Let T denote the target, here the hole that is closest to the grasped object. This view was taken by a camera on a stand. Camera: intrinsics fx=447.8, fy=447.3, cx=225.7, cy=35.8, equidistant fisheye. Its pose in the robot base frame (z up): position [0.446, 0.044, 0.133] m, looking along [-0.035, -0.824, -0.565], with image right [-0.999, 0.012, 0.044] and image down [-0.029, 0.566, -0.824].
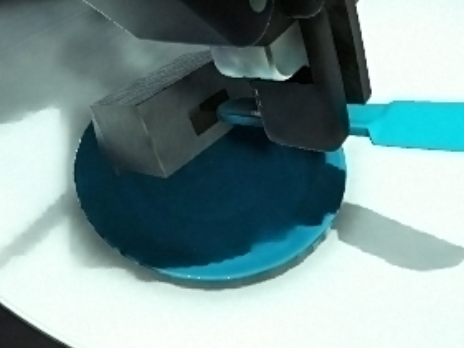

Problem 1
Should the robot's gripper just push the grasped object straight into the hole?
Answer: No. Tilt the grasped object's back end 4 degrees toward the top of the picture and 3 degrees nearer to the camera, pivoting on its leading end. Then guide it straight in.

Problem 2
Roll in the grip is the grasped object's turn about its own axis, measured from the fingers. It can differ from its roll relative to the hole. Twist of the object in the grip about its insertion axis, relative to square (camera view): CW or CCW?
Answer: CW

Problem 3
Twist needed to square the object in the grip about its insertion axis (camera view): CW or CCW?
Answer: CCW

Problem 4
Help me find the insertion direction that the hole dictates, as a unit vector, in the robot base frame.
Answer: [0.67, -0.52, -0.53]
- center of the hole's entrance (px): (211, 111)
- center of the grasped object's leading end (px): (221, 108)
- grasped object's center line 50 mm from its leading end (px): (363, 119)
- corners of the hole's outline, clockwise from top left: (187, 112), (225, 86), (233, 110), (197, 137)
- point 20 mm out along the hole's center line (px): (257, 111)
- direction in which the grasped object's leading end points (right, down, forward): [-0.74, 0.04, 0.67]
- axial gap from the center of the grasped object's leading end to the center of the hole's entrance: 3 mm
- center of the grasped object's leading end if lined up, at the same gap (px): (217, 111)
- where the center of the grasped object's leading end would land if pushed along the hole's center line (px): (215, 108)
